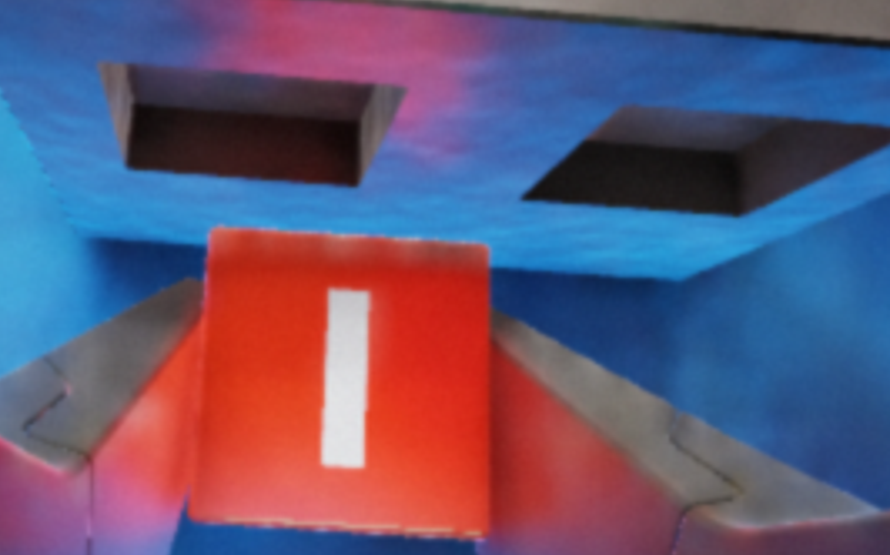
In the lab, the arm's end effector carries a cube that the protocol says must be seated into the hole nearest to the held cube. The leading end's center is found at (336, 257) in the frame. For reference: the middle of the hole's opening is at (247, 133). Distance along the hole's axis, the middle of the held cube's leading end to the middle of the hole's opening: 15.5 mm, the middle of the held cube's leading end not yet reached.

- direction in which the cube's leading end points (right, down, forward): [0.06, -0.97, 0.23]
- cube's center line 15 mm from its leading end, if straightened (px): (331, 381)
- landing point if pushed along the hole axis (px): (340, 139)
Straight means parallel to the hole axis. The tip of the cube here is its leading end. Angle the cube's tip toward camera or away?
away
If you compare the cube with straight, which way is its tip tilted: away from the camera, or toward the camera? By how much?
Toward the camera, 4 degrees
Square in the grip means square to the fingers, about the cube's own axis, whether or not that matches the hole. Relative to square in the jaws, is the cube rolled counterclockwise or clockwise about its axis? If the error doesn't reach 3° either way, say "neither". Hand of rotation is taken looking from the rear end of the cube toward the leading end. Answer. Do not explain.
neither
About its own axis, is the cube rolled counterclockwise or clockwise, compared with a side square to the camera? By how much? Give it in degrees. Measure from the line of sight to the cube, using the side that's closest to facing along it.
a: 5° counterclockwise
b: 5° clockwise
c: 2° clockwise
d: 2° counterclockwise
b
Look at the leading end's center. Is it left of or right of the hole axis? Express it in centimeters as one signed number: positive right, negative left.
1.2
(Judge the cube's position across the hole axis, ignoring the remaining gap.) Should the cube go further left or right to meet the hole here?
left
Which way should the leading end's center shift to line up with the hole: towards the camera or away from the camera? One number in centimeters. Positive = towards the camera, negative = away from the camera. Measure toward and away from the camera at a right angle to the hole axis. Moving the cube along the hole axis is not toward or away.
0.0
